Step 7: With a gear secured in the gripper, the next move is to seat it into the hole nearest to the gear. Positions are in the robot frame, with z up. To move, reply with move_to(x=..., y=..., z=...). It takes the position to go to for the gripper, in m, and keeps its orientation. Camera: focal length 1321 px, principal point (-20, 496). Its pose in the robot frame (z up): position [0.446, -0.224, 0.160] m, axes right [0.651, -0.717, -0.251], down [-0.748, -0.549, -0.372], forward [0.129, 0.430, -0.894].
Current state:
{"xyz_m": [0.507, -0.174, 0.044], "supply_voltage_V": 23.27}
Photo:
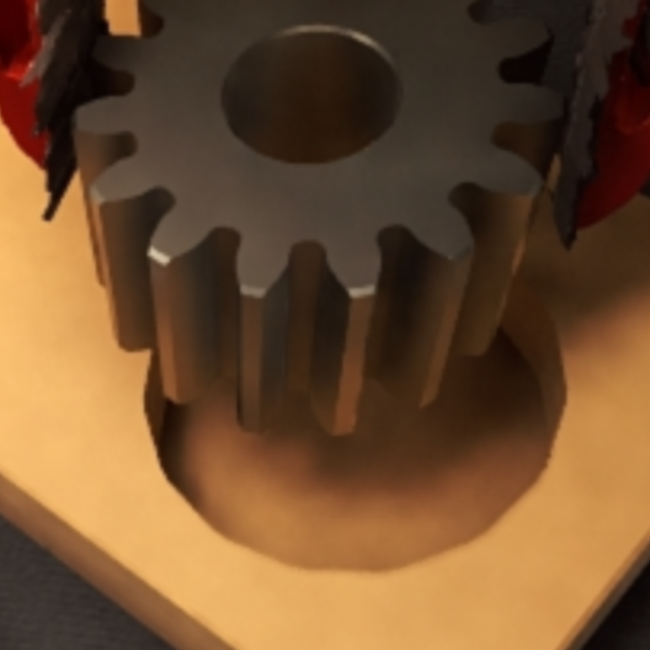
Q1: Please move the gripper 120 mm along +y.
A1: move_to(x=0.507, y=-0.054, z=0.044)
